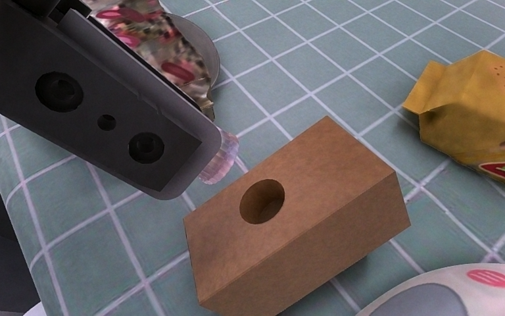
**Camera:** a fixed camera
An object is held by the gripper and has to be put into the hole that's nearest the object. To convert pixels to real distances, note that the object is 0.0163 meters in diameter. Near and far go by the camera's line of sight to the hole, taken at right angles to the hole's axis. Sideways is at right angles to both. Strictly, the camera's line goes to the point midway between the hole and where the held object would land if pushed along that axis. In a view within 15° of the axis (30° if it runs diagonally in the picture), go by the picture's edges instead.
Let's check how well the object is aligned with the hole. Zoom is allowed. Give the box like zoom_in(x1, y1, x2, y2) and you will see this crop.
zoom_in(160, 110, 310, 260)
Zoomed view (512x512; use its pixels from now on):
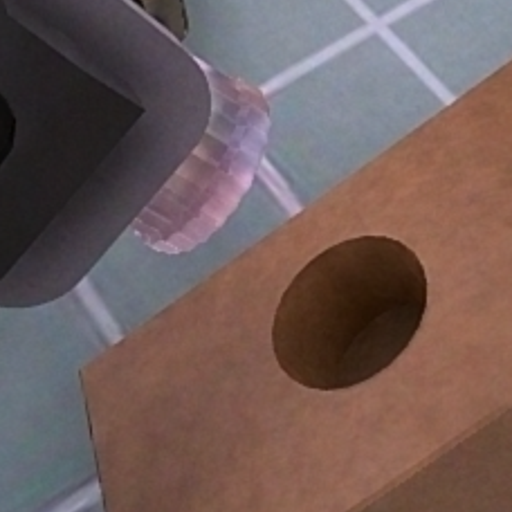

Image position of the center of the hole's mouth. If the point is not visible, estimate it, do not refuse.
x=347, y=309

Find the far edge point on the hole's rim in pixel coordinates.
x=305, y=264

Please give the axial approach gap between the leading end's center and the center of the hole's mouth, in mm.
27.1

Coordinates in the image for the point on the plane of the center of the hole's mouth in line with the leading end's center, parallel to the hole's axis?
x=358, y=325

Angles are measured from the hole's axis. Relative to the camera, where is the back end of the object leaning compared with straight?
Away from the camera

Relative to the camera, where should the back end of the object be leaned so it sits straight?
Toward the camera

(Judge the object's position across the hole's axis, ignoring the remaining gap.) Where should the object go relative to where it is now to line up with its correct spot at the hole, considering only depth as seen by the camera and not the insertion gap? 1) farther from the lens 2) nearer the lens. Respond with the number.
1

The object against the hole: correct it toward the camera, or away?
away

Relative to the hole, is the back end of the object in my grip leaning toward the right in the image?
No

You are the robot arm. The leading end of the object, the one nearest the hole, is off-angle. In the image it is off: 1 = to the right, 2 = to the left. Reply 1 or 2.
1

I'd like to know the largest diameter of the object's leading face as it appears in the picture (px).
190

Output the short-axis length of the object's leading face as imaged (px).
77

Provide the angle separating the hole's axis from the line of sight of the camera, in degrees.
43

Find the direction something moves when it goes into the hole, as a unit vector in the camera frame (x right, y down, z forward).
[0.49, 0.60, 0.63]

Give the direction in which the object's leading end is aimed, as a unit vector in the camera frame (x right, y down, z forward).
[0.74, 0.47, 0.48]

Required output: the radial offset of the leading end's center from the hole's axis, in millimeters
2.8
